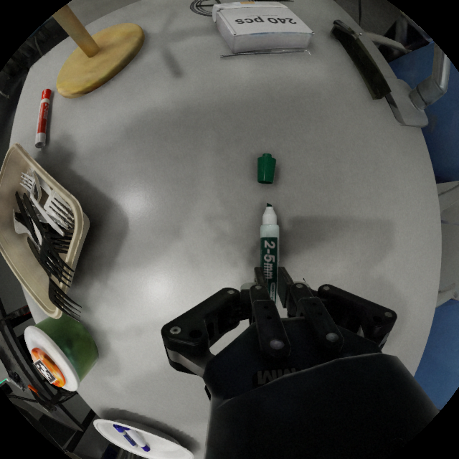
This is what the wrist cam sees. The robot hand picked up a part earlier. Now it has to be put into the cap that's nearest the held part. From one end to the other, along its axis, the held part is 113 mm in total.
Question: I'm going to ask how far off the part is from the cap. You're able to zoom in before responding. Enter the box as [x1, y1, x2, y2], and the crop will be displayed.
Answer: [220, 150, 320, 250]
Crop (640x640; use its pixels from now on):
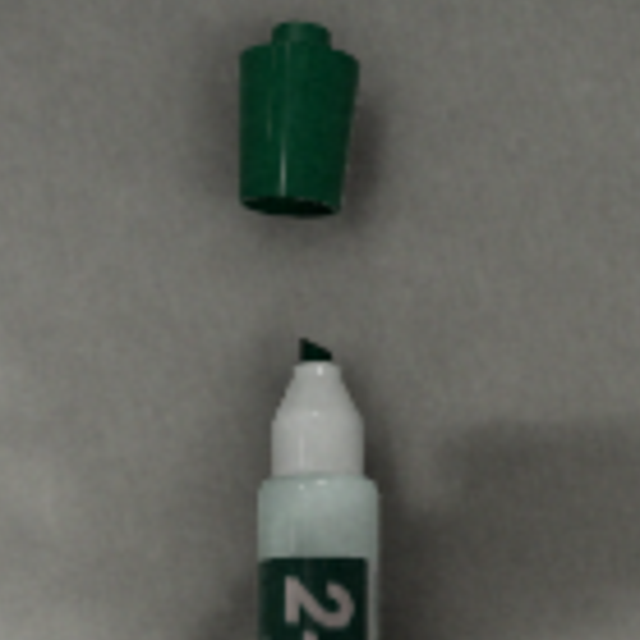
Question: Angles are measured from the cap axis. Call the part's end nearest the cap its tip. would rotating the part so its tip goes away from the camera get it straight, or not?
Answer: no
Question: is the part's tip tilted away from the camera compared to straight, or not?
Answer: yes
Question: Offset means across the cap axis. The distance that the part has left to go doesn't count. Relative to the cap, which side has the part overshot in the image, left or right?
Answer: Right
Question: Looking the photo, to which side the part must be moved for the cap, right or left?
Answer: Left
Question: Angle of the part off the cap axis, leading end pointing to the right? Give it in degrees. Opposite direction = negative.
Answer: -6
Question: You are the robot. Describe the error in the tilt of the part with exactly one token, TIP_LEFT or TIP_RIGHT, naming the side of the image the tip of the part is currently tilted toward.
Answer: TIP_LEFT
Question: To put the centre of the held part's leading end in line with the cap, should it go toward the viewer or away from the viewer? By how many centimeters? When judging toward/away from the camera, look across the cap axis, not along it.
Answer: Can't tell exactly from this view: somewhere between 1.2 cm toward and 0.3 cm away. I'd look again from closer, or from another side.
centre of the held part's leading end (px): [309, 337]
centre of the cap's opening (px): [289, 207]
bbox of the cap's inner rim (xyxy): [244, 197, 334, 217]
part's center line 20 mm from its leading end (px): [311, 470]
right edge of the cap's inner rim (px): [334, 211]
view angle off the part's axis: 74 degrees
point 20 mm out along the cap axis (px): [278, 340]
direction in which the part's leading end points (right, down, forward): [0.03, -0.99, 0.14]
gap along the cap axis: 1.9 cm
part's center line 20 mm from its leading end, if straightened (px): [297, 471]
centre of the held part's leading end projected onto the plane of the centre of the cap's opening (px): [319, 212]
